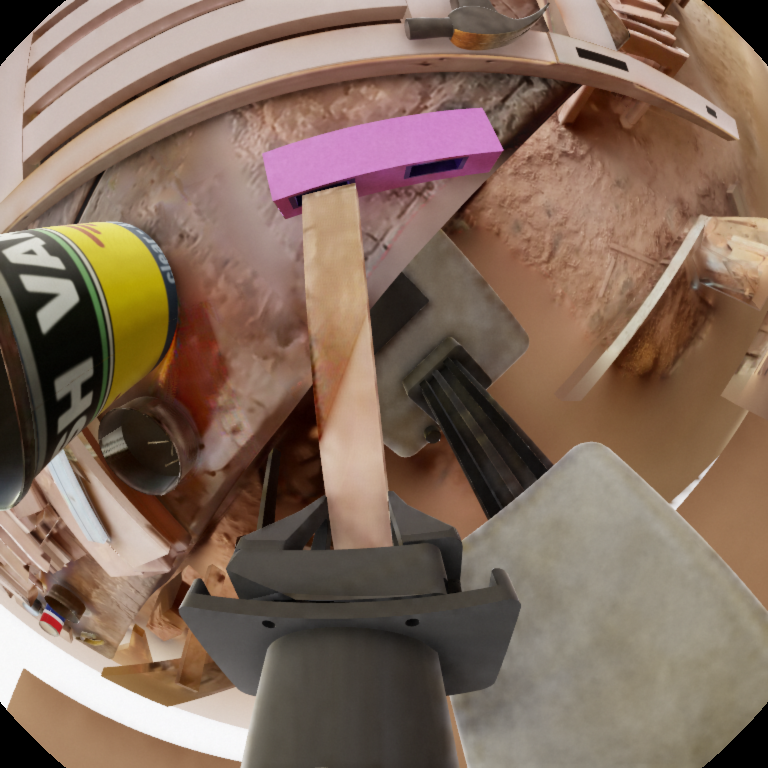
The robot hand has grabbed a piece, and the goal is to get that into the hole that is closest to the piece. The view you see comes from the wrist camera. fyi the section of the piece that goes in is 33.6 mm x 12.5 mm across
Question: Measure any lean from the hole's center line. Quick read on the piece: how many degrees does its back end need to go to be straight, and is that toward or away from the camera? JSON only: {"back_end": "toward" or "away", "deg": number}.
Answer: {"back_end": "away", "deg": 7.8}
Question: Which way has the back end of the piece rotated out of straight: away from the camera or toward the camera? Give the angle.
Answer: Toward the camera, 7.8°
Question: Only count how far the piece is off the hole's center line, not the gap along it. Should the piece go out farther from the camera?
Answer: Yes
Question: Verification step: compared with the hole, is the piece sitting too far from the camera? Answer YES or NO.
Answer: NO
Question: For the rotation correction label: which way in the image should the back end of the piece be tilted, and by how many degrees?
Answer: Right, 9.8°
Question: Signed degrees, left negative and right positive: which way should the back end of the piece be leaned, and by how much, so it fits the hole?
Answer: +9.8°
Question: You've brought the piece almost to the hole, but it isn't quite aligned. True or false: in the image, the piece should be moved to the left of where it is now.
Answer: True
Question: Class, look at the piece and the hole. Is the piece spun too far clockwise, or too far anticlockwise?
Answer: anticlockwise
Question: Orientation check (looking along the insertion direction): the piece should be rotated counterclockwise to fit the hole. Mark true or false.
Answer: False
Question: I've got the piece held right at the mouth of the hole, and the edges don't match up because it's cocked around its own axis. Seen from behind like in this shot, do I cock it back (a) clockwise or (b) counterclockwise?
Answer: a
